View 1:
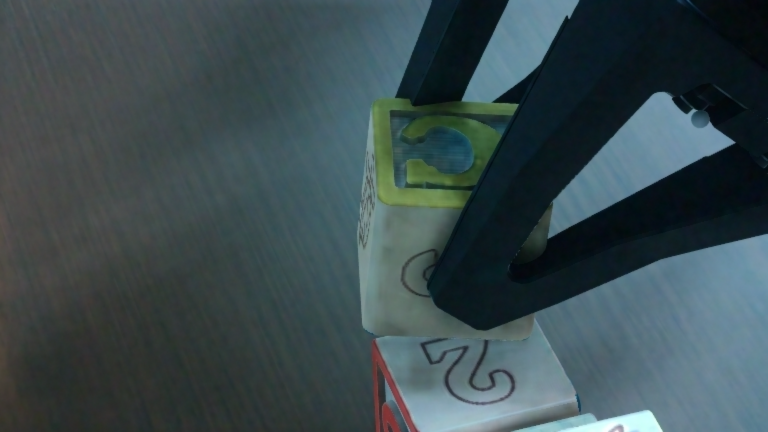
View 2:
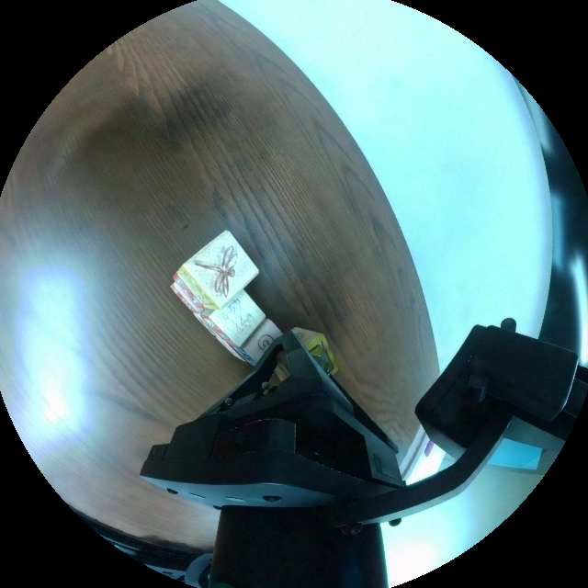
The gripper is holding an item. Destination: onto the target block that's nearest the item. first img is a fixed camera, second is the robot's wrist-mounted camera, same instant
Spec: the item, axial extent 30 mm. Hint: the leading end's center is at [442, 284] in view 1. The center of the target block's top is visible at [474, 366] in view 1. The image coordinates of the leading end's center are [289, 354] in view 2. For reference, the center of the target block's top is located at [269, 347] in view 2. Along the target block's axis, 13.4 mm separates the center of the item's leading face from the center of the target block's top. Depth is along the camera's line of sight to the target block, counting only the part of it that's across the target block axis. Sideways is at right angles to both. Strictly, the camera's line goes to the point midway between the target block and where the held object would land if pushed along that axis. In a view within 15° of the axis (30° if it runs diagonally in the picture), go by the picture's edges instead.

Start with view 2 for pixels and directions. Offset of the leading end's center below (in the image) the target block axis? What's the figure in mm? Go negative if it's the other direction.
0.5

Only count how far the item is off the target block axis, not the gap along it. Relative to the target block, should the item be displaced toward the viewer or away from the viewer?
Toward the viewer

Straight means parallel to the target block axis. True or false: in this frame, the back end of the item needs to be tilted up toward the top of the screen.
True

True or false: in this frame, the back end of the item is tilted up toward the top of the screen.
False

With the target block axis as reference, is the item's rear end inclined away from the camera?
No

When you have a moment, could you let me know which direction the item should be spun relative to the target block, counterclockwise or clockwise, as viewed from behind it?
Counterclockwise

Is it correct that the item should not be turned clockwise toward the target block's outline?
Yes
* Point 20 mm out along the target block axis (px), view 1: [472, 278]
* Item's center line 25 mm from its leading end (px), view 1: [457, 174]
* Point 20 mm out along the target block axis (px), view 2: [285, 352]
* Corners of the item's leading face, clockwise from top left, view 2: [261, 349], [296, 325], [312, 358], [281, 382]
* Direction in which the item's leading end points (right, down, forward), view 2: [-0.50, 0.00, 0.87]
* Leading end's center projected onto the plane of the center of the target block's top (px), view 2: [278, 351]
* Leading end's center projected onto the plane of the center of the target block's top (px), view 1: [444, 342]

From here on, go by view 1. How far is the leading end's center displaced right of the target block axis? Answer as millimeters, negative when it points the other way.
-5.2
